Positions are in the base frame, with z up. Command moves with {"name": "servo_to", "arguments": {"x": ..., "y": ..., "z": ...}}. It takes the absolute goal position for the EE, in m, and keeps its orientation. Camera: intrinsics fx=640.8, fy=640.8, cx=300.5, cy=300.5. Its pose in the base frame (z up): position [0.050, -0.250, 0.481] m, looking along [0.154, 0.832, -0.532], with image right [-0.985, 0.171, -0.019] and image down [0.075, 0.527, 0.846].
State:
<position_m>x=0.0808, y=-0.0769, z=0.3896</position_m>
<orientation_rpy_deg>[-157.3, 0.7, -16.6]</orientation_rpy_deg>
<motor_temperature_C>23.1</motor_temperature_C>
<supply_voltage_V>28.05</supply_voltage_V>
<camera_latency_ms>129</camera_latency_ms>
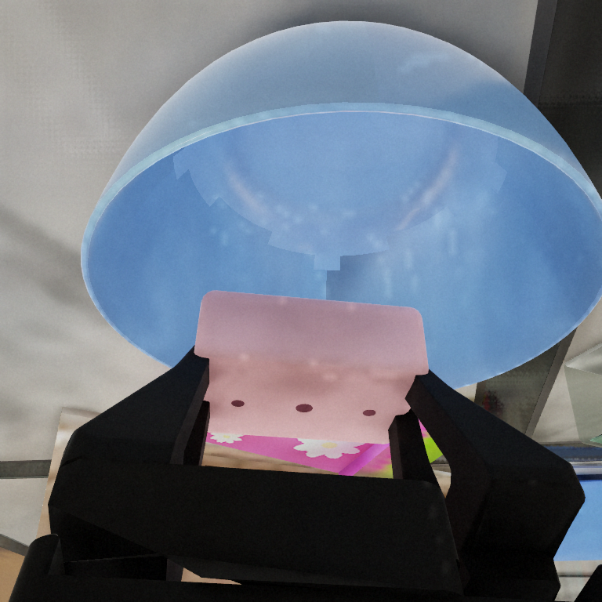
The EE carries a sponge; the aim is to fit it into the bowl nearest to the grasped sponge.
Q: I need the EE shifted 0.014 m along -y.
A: {"name": "servo_to", "arguments": {"x": 0.0808, "y": -0.0909, "z": 0.3896}}
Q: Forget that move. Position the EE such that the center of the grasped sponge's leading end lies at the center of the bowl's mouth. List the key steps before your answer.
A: Now at x=0.0808, y=-0.0769, z=0.3896
Move by x=-0.0130, y=-0.0124, z=-0.0037
x: 0.0808 - 0.0130 = 0.0678
y: -0.0769 - 0.0124 = -0.0893
z: 0.3896 - 0.0037 = 0.3859
Answer: {"name": "servo_to", "arguments": {"x": 0.0678, "y": -0.0893, "z": 0.3859}}
